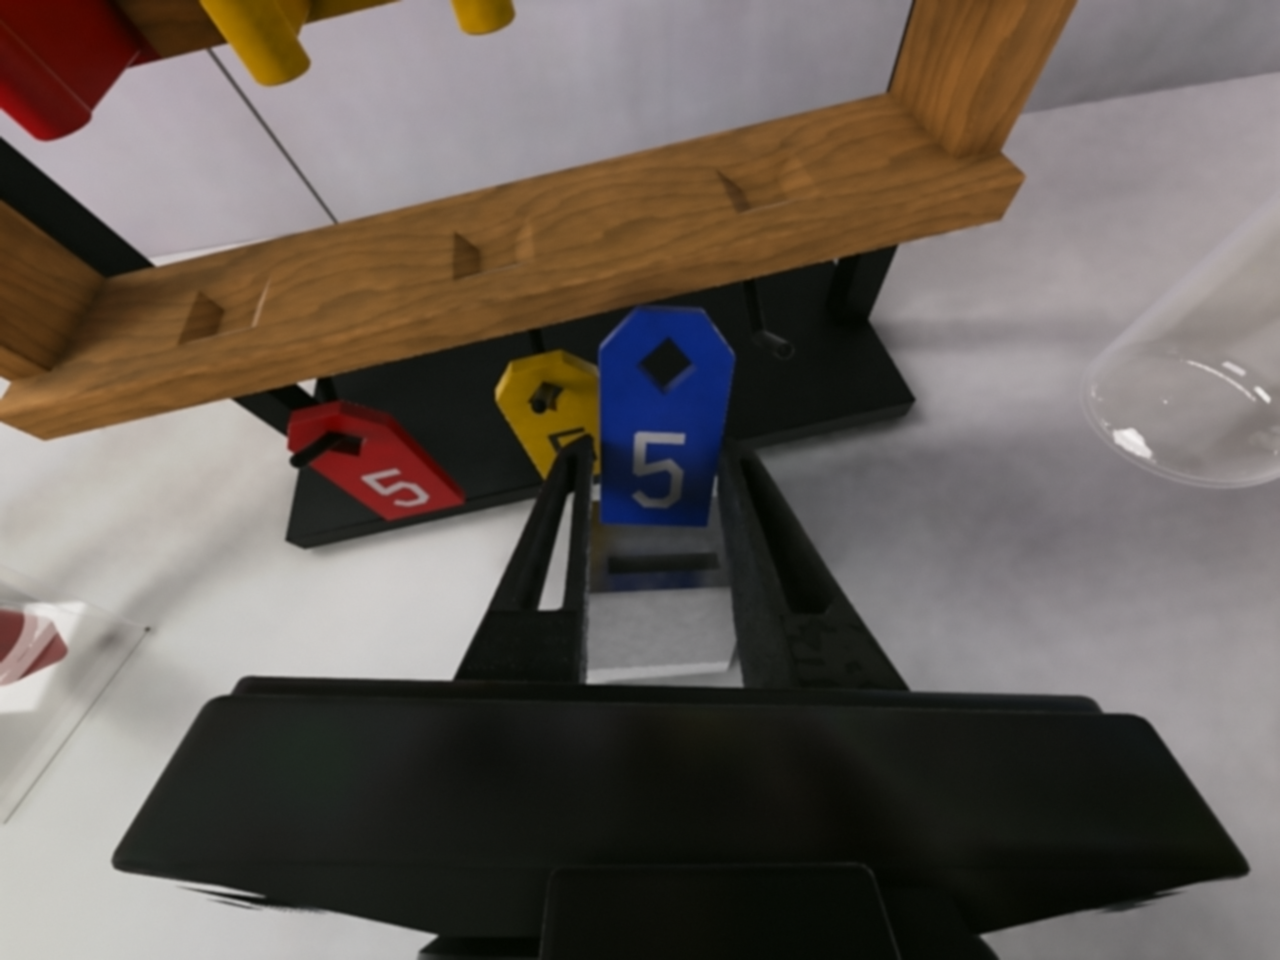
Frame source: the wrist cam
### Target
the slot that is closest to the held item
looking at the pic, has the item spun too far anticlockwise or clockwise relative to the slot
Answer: clockwise
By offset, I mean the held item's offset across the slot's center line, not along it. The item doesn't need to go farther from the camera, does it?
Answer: No, it doesn't.
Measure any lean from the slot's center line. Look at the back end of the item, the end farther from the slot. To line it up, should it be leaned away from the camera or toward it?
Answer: Toward it
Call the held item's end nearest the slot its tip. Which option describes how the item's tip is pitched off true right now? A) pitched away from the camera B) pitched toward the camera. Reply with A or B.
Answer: B
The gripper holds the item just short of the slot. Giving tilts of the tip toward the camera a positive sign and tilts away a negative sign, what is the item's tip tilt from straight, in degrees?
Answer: +6°
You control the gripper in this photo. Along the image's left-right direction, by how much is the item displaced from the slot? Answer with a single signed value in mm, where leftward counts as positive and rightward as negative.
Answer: +4 mm
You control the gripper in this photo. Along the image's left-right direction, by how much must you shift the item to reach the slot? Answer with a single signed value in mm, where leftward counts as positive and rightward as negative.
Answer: -4 mm
